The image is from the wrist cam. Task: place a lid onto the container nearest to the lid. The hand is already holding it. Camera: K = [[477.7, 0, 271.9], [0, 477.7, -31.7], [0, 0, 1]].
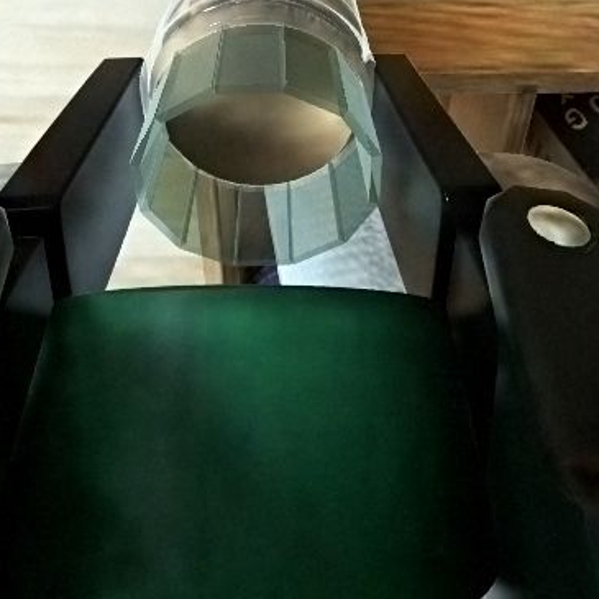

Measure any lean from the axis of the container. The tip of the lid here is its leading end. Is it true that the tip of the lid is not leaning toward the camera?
No
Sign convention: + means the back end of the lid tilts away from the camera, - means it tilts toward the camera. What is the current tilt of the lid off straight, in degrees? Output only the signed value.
+26
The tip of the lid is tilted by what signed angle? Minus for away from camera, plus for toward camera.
+26°
